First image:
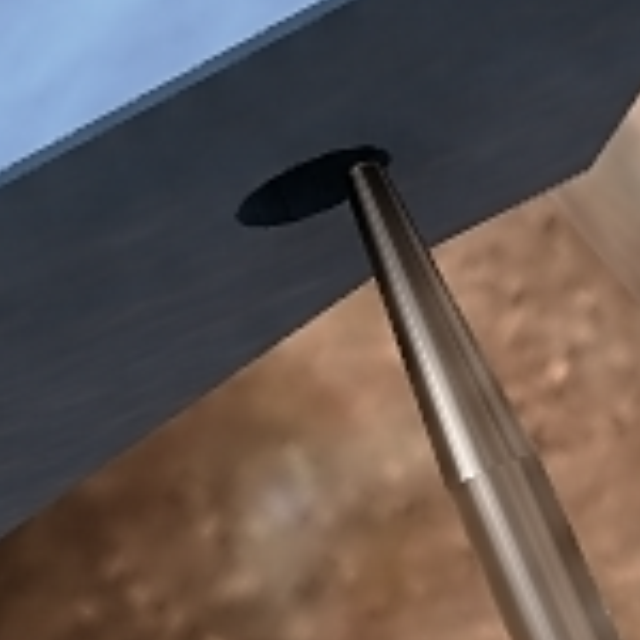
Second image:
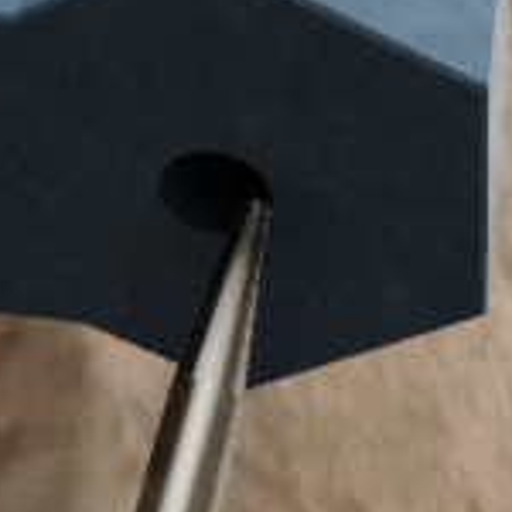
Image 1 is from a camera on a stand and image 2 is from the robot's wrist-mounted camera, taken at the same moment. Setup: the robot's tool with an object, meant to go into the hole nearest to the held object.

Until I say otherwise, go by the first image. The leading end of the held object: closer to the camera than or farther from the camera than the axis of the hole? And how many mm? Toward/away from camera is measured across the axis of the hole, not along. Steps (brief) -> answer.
The first image: leading end at [359, 167], hole at [313, 187]
The second image: leading end at [254, 206], hole at [215, 194]
Let g be the gap along the axis, d the offset away from the first image's camera, and s the offset to the right in the first image
s ≈ 3.1 mm
In the first image it looks -0.1 mm out along the axis: 0.95 g + 0.32 d = -0.1
In the second image it looks 3.6 mm across the axis (right is positive): -0.42 d + 0.91 s = 3.6
Solving: g = 0.5 mm, d = -1.9 mm
=> 1.9 mm closer

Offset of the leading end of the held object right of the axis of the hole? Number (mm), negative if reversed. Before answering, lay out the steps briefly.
Leading end at [359, 167], hole at [313, 187]
Gap along the axis ≈ 0.6 mm
Pushed straight in, it lands at [355, 158]
Its miss has a component of 50.5 px right
Scale that way ≈ 16.27 px/mm
Offset = 50.5 / 16.27 = 3.1 mm
=> 3.1
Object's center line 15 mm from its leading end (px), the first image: [456, 387]
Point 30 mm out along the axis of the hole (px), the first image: [501, 632]
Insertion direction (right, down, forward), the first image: [-0.37, -0.90, 0.21]
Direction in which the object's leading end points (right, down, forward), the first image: [-0.38, -0.90, 0.20]
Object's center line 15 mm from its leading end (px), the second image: [219, 343]
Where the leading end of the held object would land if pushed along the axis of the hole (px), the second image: [255, 201]
